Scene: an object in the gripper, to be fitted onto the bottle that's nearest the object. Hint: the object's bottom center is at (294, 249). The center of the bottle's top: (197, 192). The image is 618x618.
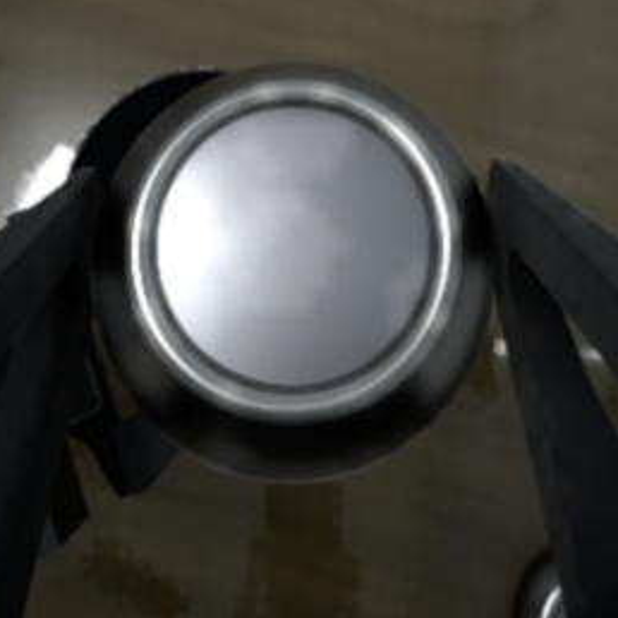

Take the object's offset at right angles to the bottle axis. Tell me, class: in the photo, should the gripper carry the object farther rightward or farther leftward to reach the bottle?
It should carry it farther leftward.
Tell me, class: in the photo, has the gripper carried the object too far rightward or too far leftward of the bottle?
It has carried it too far rightward.
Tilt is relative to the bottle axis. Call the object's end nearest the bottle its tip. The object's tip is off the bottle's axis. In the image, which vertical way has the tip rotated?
Down
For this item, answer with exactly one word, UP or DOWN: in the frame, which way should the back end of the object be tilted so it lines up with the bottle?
DOWN
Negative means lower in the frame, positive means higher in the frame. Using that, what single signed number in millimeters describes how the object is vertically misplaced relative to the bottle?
-15.7 mm
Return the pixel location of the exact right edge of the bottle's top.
(336, 193)
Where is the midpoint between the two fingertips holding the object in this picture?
(294, 192)
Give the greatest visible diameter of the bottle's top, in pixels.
289
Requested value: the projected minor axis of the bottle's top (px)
266
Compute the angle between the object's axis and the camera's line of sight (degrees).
12
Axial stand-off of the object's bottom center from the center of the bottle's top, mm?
Unclear from nearly end-on: probably 25 to 42 mm. A side view would help.
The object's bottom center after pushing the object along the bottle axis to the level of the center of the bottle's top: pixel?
(296, 269)
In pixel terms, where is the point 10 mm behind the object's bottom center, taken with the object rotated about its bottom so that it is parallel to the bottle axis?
(293, 240)
